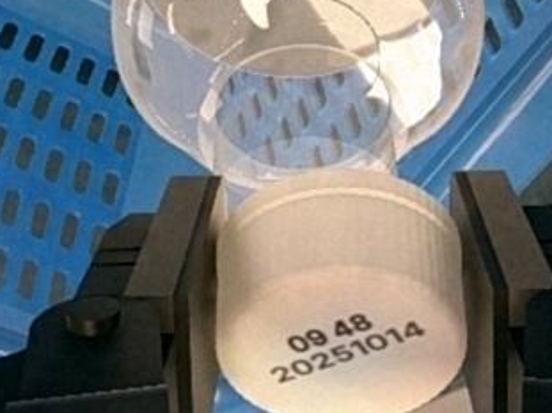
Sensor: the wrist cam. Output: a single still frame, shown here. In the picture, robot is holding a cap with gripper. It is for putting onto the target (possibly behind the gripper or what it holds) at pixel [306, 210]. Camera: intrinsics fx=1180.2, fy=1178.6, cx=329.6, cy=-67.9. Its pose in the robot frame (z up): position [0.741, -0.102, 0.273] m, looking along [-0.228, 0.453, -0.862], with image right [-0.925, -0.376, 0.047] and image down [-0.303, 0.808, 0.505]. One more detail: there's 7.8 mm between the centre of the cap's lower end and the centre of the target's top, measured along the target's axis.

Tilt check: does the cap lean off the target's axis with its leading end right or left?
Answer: Right
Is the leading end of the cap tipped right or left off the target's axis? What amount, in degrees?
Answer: 1.7° right
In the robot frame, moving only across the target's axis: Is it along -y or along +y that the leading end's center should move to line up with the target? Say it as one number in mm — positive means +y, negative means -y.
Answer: 1.5
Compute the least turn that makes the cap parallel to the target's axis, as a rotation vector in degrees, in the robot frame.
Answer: [5, 0, 0]
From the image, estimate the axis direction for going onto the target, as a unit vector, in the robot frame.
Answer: [0.00, 0.00, -1.00]
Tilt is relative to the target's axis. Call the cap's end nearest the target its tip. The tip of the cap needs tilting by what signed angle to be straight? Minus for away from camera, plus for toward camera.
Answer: -4.5°
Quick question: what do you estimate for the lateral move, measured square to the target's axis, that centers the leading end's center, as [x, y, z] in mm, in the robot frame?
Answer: [3.4, 1.5, 0.0]
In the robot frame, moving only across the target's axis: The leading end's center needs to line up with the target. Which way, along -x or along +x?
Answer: +x
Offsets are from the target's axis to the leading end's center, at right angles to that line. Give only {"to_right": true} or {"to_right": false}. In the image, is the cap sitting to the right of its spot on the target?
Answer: {"to_right": true}
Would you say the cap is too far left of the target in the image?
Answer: No
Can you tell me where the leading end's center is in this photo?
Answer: (338, 253)
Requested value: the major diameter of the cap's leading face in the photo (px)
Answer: 244
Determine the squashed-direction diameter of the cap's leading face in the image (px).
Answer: 162
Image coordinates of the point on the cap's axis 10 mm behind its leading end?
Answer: (340, 320)
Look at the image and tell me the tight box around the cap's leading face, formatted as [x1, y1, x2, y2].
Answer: [216, 167, 460, 329]
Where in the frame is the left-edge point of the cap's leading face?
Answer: (216, 258)
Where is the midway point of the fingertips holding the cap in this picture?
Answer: (339, 263)
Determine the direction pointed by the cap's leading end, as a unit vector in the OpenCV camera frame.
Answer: [-0.02, -0.57, 0.82]
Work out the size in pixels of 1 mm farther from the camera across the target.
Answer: 5.7
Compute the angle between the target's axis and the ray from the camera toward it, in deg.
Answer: 43.6
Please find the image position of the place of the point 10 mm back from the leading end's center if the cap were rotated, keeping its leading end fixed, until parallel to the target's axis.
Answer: (343, 316)
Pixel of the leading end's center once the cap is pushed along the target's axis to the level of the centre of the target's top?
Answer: (335, 209)
